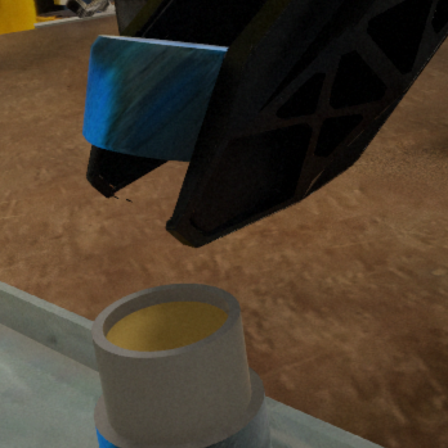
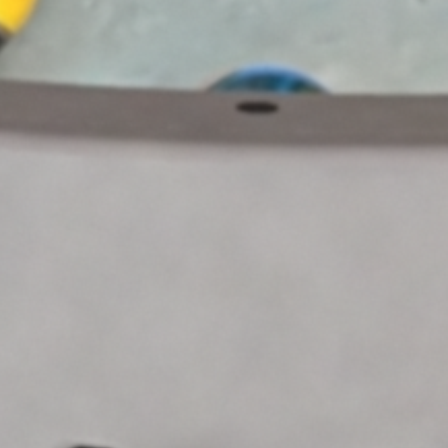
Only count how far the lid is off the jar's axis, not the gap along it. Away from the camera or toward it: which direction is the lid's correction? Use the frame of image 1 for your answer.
Toward the camera.

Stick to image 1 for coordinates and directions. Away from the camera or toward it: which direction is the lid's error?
Away from the camera.

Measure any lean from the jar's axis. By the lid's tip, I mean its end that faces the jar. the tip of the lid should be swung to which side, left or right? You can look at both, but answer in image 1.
right

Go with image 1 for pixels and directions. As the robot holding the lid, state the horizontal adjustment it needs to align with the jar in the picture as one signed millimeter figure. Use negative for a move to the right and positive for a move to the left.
+6 mm

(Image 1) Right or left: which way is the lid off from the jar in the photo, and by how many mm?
Right, 6 mm

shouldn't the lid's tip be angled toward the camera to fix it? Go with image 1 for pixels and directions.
no

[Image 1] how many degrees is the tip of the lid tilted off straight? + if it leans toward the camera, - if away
+8°

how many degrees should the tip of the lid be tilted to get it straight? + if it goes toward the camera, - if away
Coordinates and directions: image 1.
-8°
